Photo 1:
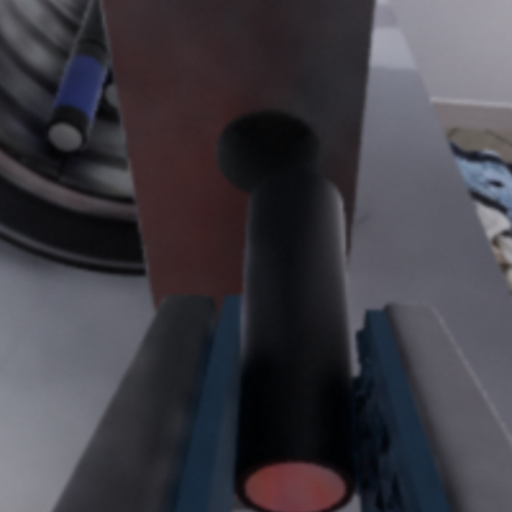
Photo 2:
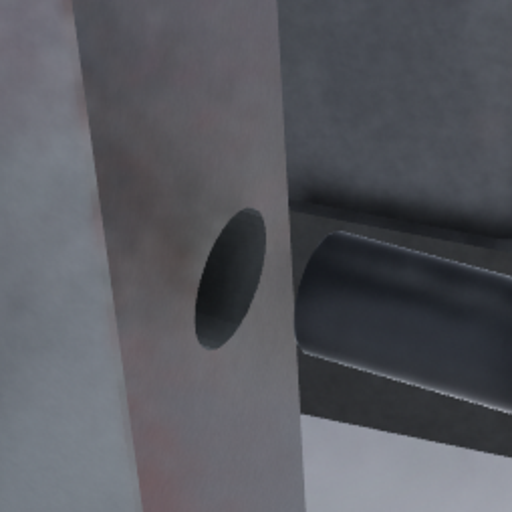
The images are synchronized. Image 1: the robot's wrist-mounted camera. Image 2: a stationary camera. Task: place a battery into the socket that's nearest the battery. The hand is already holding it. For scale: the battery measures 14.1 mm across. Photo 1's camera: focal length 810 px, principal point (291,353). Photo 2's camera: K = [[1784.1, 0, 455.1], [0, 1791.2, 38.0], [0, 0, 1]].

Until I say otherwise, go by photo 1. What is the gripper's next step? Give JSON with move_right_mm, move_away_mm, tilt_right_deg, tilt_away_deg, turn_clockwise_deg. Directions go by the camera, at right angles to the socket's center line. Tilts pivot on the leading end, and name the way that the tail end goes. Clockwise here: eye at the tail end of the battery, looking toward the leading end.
{"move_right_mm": -4.4, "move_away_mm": -2.2, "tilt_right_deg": -1, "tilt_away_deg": 2, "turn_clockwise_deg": 0}
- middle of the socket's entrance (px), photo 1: (268,155)
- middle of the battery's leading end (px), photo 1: (295,199)
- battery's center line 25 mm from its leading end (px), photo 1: (295,321)
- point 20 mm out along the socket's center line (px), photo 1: (263,245)
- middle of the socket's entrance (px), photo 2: (231,278)
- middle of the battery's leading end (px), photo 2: (308,287)
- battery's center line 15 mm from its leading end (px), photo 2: (430,322)
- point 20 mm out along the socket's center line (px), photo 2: (394,330)
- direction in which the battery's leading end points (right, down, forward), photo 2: [-0.93, -0.21, 0.31]
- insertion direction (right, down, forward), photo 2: [-0.92, -0.24, 0.31]
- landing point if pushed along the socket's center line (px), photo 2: (250,269)
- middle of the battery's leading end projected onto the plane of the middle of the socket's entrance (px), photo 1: (296,168)
